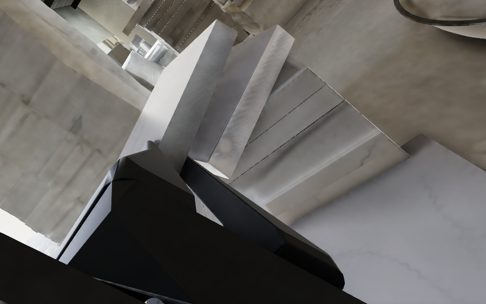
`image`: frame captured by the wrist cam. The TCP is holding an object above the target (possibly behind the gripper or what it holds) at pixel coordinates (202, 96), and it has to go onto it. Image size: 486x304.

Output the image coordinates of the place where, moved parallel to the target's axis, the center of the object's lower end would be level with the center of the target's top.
(186, 125)

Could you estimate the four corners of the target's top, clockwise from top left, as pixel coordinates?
(199, 63), (281, 21), (207, 162), (146, 149)

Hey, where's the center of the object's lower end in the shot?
(174, 115)

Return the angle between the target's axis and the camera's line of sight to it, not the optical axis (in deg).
70.1°

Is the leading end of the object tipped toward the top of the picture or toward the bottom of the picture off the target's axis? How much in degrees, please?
Up, 7.2°

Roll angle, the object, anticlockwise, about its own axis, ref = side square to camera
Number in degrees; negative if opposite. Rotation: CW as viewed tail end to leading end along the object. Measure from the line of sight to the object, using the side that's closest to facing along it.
+17.8

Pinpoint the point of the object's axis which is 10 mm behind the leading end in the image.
(162, 109)

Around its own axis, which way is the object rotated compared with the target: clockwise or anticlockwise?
Anticlockwise

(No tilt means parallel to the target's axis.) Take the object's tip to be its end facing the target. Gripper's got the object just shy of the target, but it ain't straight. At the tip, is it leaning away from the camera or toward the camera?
Toward

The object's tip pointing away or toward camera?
toward

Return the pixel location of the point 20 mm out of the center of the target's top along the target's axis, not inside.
(181, 80)

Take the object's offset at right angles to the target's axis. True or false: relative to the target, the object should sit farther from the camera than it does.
True

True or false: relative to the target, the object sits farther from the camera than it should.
False

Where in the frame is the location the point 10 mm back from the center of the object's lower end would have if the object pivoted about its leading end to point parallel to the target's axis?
(163, 107)

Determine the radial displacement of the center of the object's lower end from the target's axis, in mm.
26 mm
